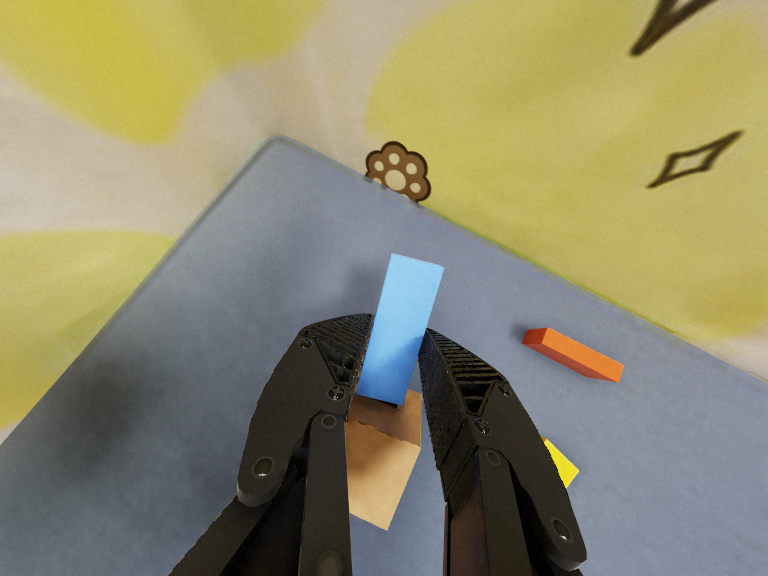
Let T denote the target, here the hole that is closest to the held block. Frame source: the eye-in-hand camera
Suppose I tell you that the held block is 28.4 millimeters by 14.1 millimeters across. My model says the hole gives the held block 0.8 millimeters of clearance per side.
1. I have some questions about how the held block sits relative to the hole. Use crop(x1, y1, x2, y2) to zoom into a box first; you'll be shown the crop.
crop(230, 230, 520, 520)
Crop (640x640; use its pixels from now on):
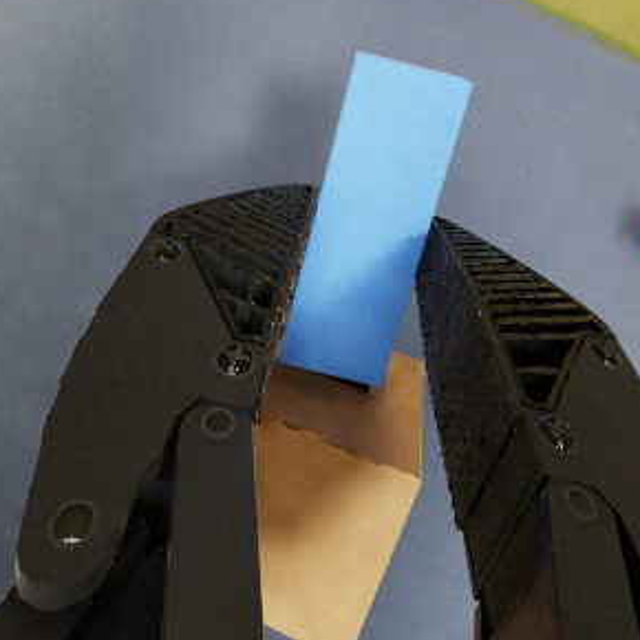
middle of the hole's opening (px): (328,358)
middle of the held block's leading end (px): (330,359)
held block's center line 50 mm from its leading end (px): (377,191)
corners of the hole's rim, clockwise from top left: (288,325), (379,362), (374,396), (273,354)
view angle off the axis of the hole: 56°
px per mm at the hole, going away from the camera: 2.1
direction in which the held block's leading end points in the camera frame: [-0.24, 0.95, 0.19]
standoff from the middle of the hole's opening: 5.1 mm
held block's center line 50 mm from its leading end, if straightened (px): (388,195)
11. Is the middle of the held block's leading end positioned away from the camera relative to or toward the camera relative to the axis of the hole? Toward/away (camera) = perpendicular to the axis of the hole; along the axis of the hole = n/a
toward
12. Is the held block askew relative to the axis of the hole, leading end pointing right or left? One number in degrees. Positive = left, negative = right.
-3
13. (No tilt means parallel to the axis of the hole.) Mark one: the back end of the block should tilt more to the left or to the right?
right
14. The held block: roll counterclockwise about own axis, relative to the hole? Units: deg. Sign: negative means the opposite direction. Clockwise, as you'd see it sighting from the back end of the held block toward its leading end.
8
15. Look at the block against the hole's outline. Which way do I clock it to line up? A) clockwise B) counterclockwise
A
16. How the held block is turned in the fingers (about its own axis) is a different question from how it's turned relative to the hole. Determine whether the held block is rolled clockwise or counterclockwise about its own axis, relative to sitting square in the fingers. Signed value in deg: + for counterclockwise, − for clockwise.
-2
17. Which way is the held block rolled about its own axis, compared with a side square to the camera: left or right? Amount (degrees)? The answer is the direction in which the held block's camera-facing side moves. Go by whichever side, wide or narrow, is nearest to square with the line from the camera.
right, 6°
